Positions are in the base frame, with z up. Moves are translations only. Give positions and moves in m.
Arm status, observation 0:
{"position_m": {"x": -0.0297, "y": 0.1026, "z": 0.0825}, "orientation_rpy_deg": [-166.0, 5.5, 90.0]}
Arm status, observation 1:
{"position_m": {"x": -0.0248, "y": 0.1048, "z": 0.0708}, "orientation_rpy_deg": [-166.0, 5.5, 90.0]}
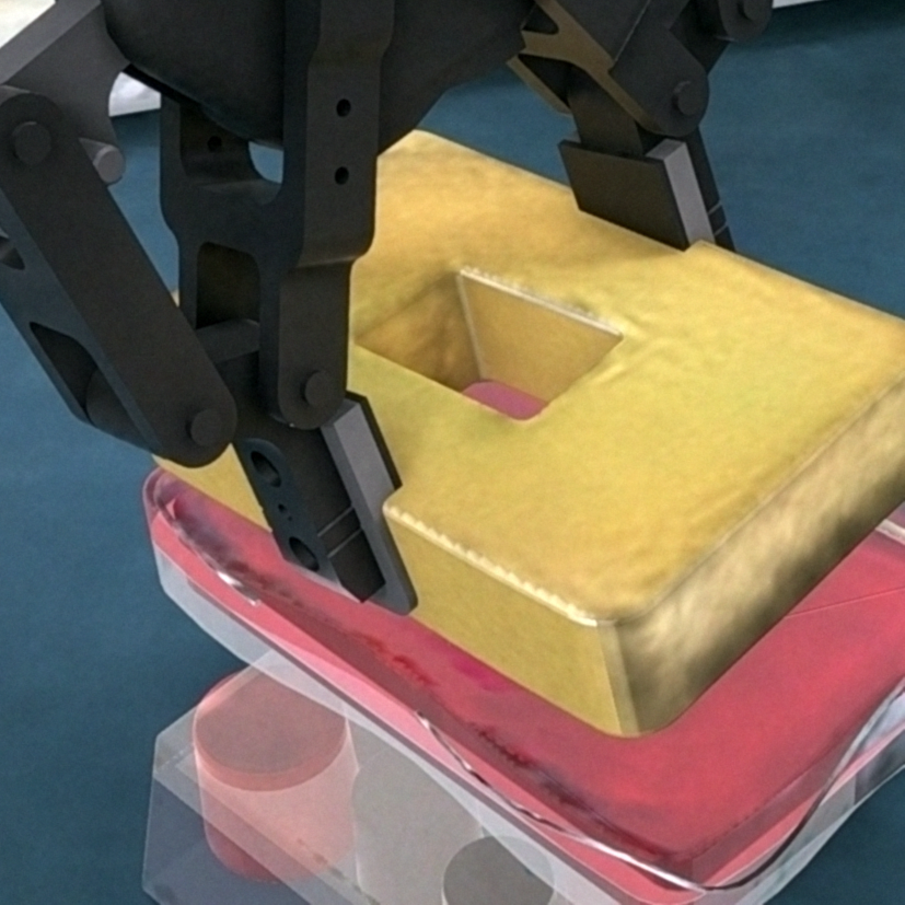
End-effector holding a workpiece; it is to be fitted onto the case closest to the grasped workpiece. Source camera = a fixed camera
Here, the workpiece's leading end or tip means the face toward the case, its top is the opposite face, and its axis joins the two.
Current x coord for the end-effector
-0.0248 m
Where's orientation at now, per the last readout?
[-166.0, 5.5, 90.0]
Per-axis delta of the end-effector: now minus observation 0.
{"x": 0.0049, "y": 0.0022, "z": -0.0117}
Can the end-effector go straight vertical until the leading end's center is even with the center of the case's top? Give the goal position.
{"x": -0.0248, "y": 0.1048, "z": 0.0602}
